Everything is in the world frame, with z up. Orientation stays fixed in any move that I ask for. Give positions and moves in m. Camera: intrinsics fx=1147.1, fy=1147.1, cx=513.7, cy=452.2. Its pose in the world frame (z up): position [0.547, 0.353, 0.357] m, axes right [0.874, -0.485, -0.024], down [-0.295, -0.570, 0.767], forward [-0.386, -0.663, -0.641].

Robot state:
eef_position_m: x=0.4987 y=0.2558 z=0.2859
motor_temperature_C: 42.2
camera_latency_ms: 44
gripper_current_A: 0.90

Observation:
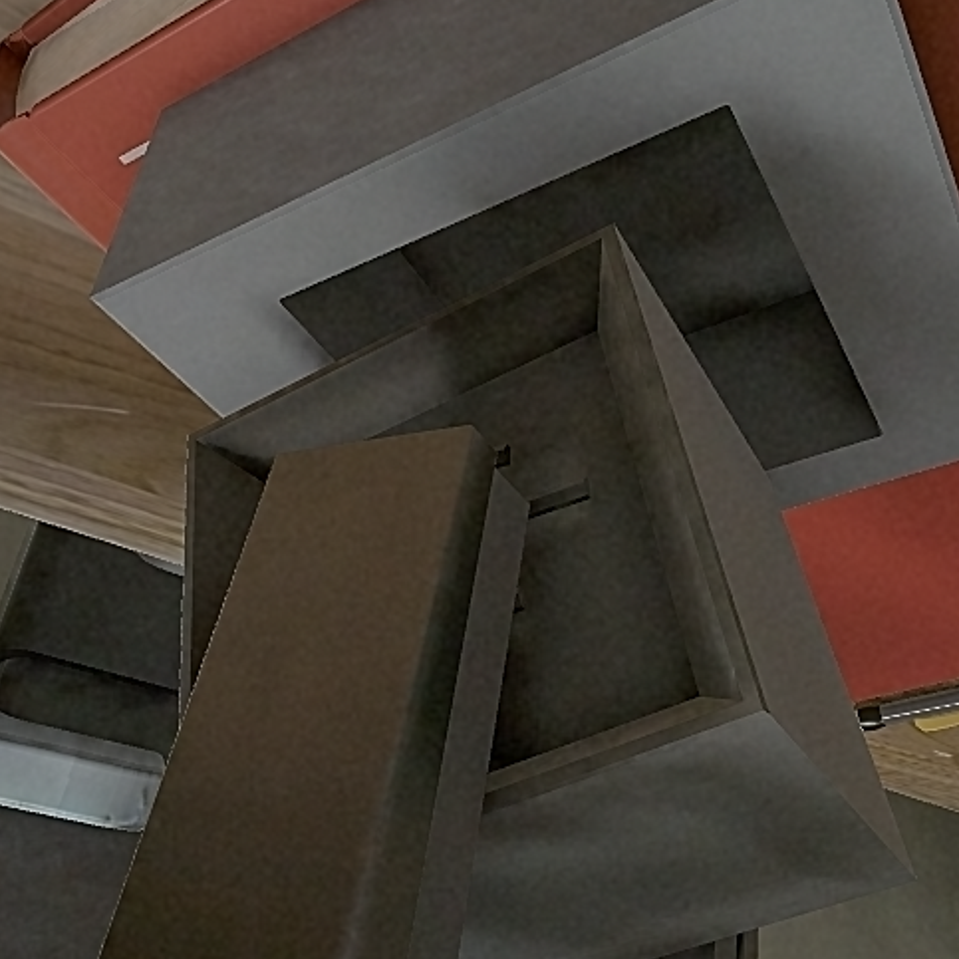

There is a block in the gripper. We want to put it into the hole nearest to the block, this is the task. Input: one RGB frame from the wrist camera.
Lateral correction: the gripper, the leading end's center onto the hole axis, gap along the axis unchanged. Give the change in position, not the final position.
x=0.0112 y=-0.0043 z=0.0000
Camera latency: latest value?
44 ms
